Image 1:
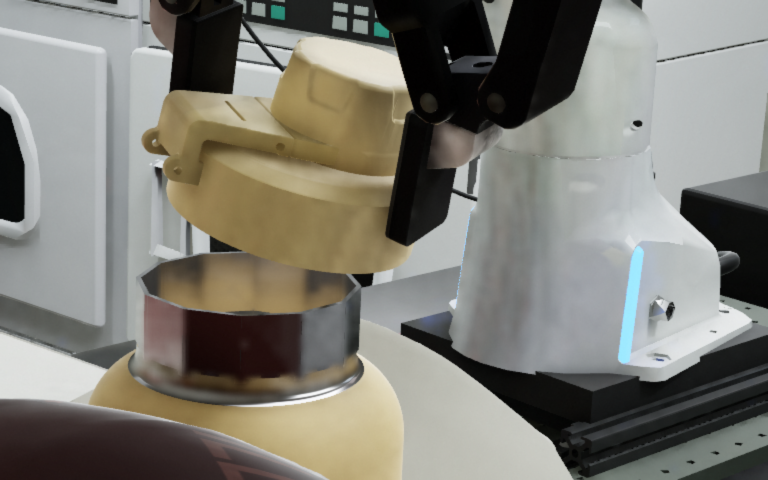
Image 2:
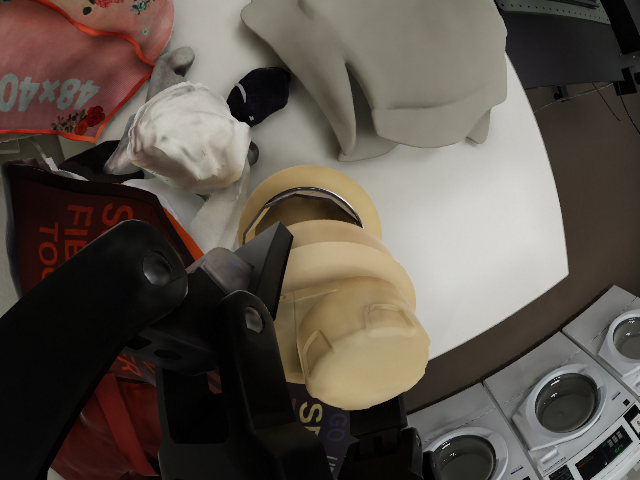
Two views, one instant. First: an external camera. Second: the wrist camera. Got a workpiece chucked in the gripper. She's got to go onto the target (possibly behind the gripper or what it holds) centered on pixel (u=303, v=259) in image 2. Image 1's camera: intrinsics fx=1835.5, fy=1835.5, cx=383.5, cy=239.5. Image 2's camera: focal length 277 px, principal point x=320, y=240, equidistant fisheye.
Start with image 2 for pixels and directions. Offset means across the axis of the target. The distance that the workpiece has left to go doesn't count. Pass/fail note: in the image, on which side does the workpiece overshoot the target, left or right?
Right
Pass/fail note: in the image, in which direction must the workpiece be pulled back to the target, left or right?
Left
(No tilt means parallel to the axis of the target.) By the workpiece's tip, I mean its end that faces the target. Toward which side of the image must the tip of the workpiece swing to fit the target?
Right
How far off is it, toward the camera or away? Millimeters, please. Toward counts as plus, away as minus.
-8 mm
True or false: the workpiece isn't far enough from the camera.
False
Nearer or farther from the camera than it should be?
farther
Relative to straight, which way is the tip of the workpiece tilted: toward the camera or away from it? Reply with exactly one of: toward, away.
toward
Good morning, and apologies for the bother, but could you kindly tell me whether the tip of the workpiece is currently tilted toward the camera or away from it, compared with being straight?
Toward
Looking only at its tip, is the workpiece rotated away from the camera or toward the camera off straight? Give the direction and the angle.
Toward the camera, 9°
